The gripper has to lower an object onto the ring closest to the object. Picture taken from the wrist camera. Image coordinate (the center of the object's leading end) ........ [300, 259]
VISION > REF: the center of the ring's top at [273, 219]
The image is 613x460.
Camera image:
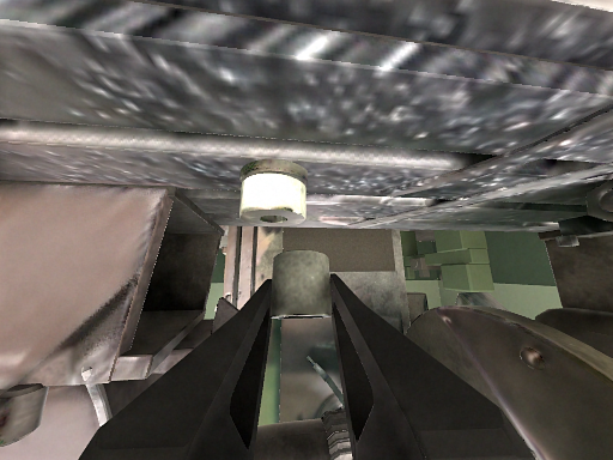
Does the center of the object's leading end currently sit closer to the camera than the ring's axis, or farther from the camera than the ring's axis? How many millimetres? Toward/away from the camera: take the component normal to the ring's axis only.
Hard to tell from this view: probably between 4.0 mm closer and 8.0 mm farther. I'd look again from closer, or from another side.

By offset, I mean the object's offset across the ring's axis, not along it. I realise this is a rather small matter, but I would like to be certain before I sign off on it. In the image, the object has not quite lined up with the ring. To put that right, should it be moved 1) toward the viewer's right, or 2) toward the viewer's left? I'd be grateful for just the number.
2

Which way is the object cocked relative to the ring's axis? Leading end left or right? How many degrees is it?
1 deg right

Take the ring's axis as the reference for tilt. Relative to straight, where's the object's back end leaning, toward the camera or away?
It's leaning toward the camera.

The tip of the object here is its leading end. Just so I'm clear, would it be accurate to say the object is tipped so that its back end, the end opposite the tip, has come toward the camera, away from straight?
Yes
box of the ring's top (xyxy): [239, 208, 306, 226]
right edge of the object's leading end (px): [327, 259]
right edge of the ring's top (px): [306, 220]
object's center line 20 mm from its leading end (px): [301, 292]
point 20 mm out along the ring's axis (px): [272, 251]
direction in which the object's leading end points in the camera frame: [-0.02, -0.89, 0.46]
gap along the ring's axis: 24.3 mm
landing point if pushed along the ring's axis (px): [300, 221]
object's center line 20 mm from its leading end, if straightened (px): [300, 293]
